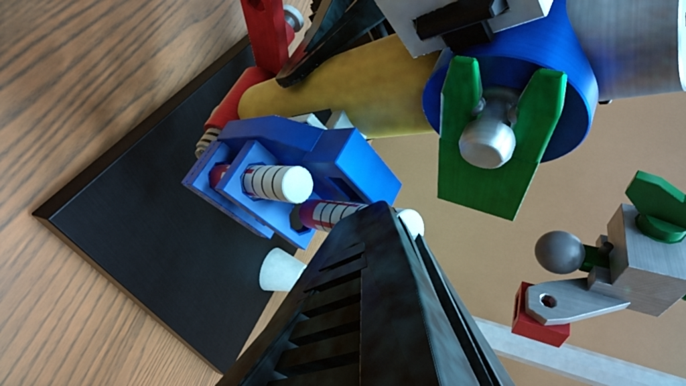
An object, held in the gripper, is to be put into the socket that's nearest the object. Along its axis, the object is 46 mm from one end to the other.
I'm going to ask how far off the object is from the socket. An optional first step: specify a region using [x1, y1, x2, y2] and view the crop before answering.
[260, 160, 380, 280]
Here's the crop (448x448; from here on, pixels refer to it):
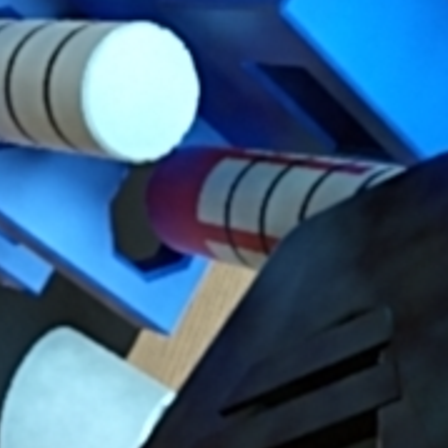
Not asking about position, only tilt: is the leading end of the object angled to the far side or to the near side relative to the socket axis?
Far side
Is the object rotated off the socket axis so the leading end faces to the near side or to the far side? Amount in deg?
Far side, 11°
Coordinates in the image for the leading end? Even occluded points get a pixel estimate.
[179, 195]
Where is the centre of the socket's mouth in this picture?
[160, 215]
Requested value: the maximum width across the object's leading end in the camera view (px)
93 px
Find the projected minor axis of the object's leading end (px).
82 px
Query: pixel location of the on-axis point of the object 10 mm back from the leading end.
[237, 206]
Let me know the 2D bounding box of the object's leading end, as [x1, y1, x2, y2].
[137, 149, 220, 241]
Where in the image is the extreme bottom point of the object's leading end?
[170, 241]
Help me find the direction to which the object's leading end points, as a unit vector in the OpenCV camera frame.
[-0.53, -0.04, 0.84]
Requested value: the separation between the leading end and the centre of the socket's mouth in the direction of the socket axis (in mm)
1.9 mm
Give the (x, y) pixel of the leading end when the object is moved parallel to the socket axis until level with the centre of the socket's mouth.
[166, 193]
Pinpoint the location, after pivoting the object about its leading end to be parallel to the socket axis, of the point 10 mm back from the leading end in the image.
[257, 209]
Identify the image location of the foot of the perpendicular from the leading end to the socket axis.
[173, 217]
